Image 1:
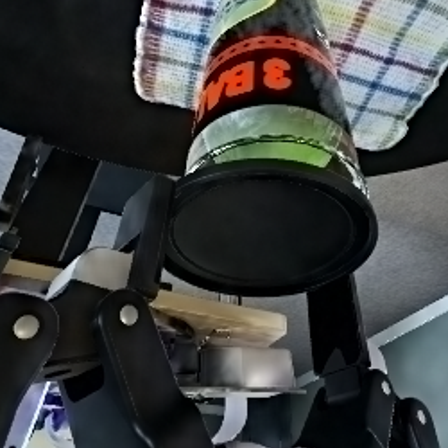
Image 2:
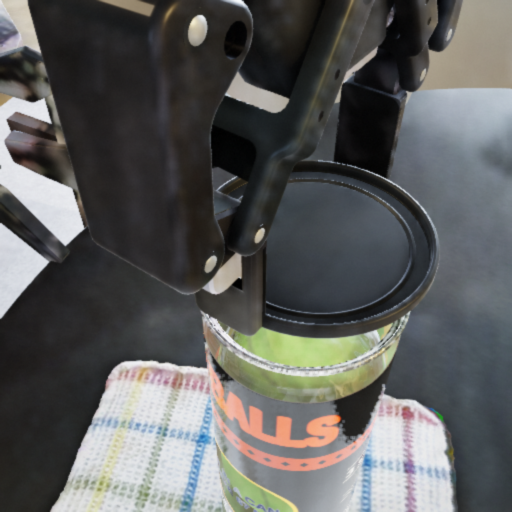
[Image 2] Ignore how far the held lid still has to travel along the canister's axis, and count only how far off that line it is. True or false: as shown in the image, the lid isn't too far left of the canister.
True
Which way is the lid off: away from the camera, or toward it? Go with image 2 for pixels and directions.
away
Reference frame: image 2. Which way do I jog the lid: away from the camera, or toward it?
toward
